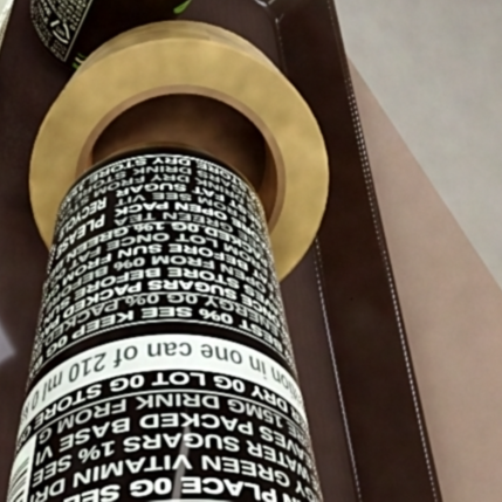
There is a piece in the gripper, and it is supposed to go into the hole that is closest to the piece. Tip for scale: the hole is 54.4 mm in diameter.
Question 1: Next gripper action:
Swing the piece's rear end 19.4° toward the viewer, pivoting on its leading end. Move the piece 5.7 mm to the right and 0.8 mm toward the viewer. Then slide it straight in.

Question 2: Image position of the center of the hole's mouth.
[181, 188]

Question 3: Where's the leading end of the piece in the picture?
[161, 205]

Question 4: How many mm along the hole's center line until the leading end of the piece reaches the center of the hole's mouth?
10.2 mm

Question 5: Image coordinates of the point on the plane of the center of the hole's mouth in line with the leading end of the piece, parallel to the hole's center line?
[161, 191]

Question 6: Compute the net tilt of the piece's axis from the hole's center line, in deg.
19.4
